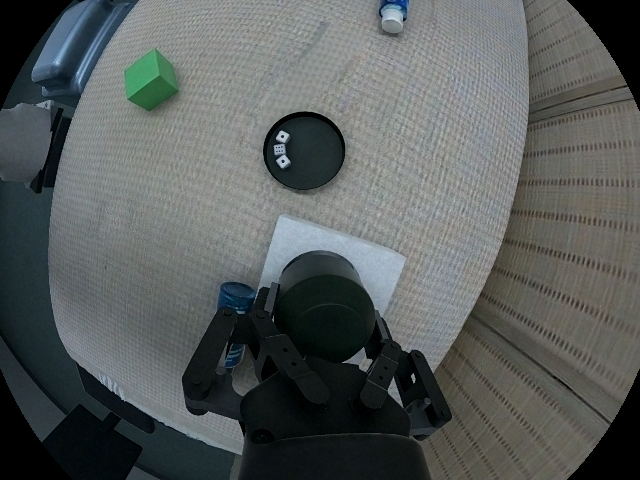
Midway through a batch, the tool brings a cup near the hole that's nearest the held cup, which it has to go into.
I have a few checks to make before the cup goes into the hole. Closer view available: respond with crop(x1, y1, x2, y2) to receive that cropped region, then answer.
crop(230, 190, 410, 370)
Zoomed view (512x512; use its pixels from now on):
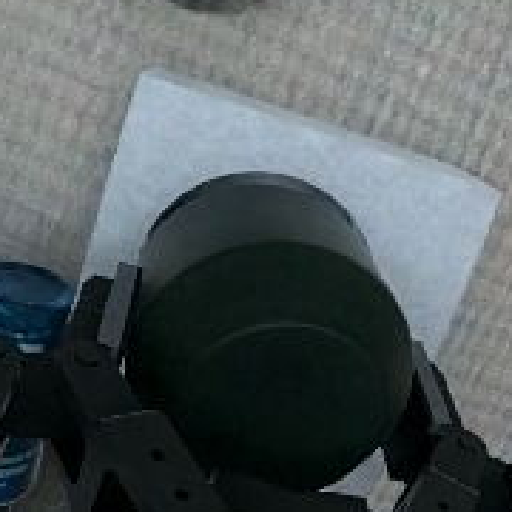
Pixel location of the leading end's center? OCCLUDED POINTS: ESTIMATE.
(254, 304)
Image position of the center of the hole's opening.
(255, 290)
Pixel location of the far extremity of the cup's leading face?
(264, 408)
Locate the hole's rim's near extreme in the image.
(244, 171)
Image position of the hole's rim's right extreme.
(375, 278)
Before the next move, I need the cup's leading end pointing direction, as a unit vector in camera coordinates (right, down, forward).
[-0.09, -0.15, 0.98]
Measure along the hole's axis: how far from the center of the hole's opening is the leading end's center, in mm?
Hard to tell at this size: about 2 to 24 mm. A closer look would settle it.
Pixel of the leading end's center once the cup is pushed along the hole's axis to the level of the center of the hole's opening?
(253, 294)
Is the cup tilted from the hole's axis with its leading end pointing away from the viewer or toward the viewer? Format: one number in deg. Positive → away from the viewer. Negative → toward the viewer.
-1
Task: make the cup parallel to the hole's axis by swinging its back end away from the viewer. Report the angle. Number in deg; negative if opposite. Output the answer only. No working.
-1
